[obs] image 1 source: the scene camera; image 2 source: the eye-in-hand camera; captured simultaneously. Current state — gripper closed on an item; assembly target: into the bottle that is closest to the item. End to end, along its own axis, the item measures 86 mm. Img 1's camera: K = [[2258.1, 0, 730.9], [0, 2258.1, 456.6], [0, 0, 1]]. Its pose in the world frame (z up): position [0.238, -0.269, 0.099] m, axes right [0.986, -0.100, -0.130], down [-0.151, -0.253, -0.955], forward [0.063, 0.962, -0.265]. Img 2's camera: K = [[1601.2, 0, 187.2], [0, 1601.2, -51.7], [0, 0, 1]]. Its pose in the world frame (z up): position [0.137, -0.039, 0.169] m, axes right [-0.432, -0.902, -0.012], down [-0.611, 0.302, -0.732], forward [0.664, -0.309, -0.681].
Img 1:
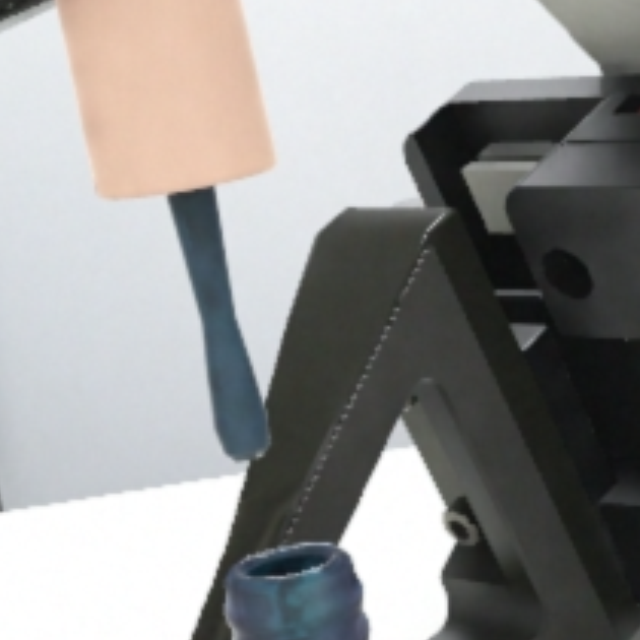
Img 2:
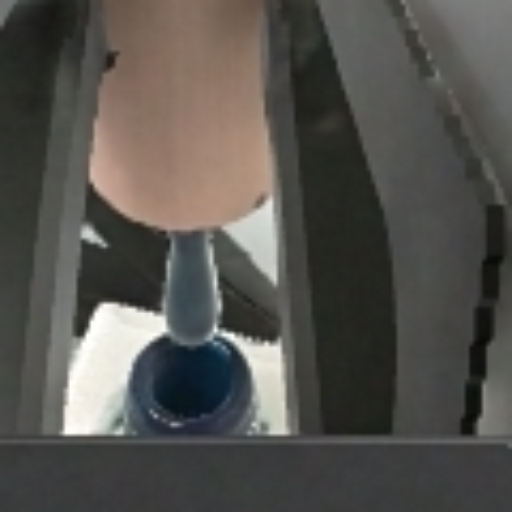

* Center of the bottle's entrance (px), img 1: [286, 561]
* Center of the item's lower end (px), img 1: [248, 458]
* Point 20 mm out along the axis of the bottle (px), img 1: [245, 345]
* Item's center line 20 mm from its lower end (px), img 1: [200, 237]
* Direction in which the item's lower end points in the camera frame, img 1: [0.15, 0.96, 0.25]
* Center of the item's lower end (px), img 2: [192, 331]
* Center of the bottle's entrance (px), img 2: [190, 376]
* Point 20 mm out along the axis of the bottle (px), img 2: [188, 242]
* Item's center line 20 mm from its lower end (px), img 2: [188, 188]
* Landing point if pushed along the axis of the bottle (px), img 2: [193, 393]
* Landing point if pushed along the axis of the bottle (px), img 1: [269, 562]

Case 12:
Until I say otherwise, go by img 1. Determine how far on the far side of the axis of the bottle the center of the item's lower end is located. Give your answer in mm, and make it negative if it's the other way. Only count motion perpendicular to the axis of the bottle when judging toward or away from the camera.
0.8

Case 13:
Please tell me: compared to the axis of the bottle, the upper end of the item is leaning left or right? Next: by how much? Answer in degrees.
1° left
